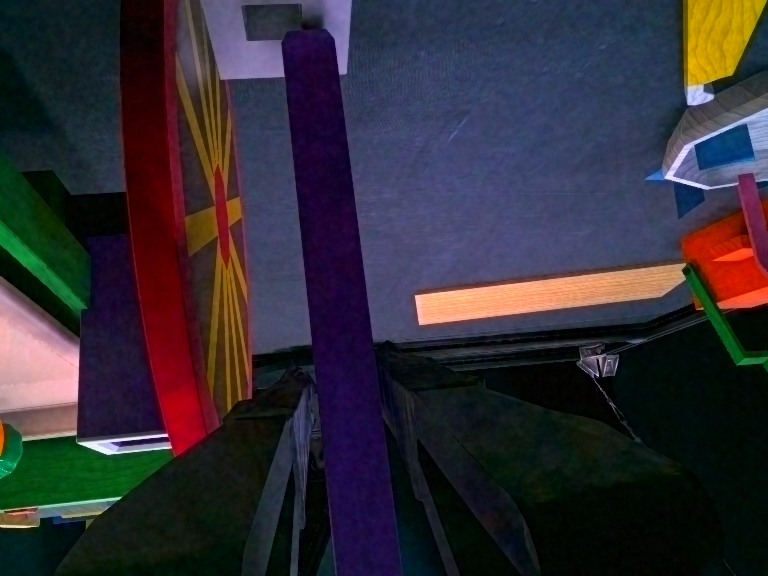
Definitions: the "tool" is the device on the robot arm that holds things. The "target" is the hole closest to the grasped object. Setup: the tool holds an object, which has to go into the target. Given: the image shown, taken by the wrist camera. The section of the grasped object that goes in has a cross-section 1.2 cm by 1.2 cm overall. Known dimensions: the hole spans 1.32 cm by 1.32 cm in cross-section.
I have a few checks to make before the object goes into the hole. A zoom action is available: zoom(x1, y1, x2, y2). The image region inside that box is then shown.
zoom(120, 0, 380, 260)
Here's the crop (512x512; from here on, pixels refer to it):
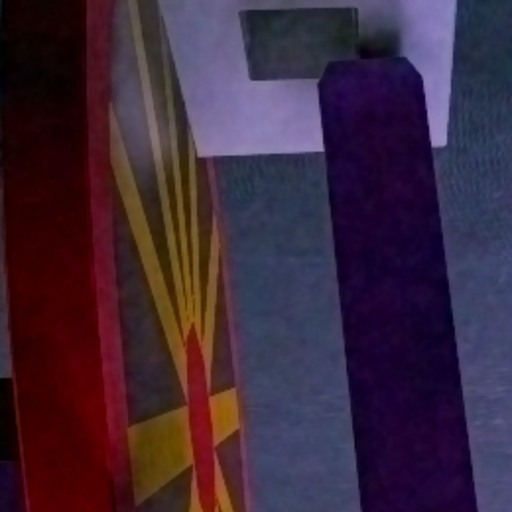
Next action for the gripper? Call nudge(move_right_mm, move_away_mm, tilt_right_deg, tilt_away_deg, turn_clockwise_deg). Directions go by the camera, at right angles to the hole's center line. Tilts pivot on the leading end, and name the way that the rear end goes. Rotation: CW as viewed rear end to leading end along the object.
nudge(-7.4, -3.3, -1, 2, 1)
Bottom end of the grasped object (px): (368, 81)
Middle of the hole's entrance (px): (301, 45)
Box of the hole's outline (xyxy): [238, 6, 360, 81]
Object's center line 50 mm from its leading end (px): (414, 476)
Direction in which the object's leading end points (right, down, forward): [-0.13, -0.96, 0.27]
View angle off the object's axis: 54°
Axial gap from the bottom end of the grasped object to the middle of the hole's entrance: 0.29 cm
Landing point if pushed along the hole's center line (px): (366, 60)
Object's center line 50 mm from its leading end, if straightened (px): (404, 482)
